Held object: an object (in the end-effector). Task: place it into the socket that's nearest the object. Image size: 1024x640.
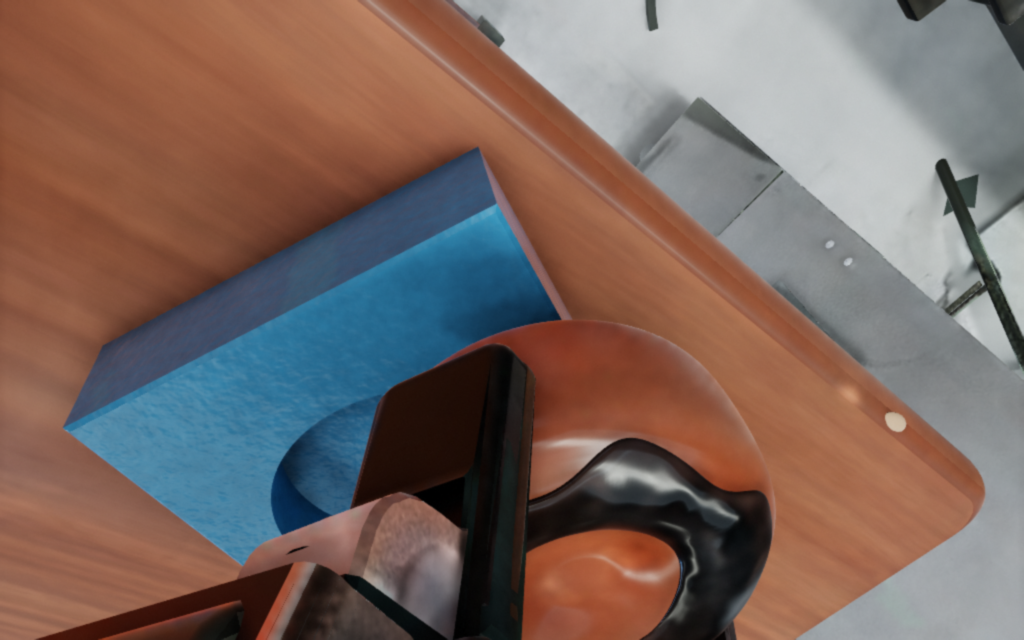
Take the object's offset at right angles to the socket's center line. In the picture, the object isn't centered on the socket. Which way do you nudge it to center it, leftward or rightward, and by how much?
Leftward, 25.2 mm
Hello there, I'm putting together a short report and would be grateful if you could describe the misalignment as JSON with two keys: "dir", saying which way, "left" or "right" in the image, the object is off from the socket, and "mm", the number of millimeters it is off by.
{"dir": "right", "mm": 25.2}
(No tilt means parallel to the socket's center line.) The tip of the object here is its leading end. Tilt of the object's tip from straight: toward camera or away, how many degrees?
Away, 2°
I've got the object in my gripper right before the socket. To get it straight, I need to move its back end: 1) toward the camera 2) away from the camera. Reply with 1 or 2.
2
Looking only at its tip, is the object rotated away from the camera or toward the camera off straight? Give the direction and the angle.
Away from the camera, 2°
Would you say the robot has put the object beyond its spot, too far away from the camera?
No
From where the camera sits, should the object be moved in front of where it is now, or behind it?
behind
